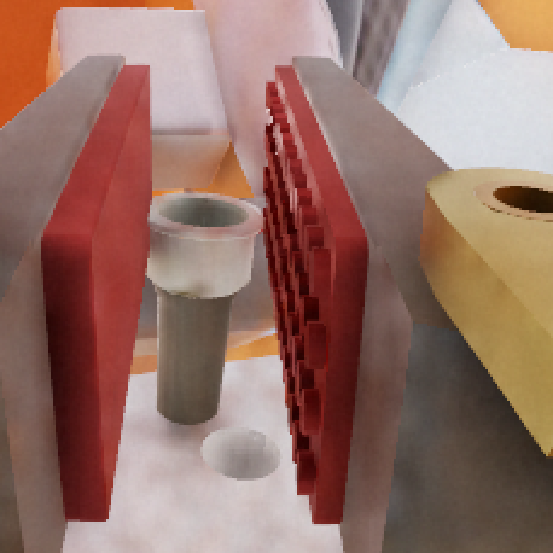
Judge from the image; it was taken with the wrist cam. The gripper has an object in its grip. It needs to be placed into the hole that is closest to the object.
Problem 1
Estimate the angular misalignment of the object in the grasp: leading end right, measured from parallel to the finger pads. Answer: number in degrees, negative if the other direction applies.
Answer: -4
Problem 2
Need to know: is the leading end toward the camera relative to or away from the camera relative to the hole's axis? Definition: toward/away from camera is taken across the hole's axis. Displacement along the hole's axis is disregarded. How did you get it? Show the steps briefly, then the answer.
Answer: Leading end at (186, 410), hole at (241, 452)
Gap along the axis ≈ 1.1 mm
Pushed straight in, it lands at (185, 416)
Its miss has a component of 27.9 px away from the camera
Scale that way ≈ 4.89 px/mm
Offset = 27.9 / 4.89 = 5.7 mm
Answer: away
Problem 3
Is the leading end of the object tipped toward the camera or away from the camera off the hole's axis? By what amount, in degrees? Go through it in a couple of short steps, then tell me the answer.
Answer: If it were straight, the object would be seen about 52° from end-on
It's seen about 59° from end-on
Its back end leans 59 - 52 = 7° away from the camera, so its leading end points toward the camera
Answer: toward, 7°
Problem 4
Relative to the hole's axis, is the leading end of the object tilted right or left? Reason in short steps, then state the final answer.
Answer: Leading end at (186, 410)
20 mm back along its center line: (198, 269)
If it were straight, that would be at (202, 278)
The difference has a component of 5.8 px left
At about 8.34 px/mm, that's 5.8 / 8.34 = 0.7 mm
Its back end leans asin(0.7 / 20) = 2° that way, so its leading end points right
Answer: right
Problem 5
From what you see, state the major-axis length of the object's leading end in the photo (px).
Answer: 63 px
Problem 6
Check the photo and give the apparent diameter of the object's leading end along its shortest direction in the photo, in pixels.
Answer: 33 px
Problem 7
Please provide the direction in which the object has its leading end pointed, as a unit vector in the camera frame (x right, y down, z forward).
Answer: [-0.08, 0.89, 0.45]
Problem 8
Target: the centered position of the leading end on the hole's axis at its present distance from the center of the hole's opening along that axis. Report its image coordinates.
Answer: (242, 446)
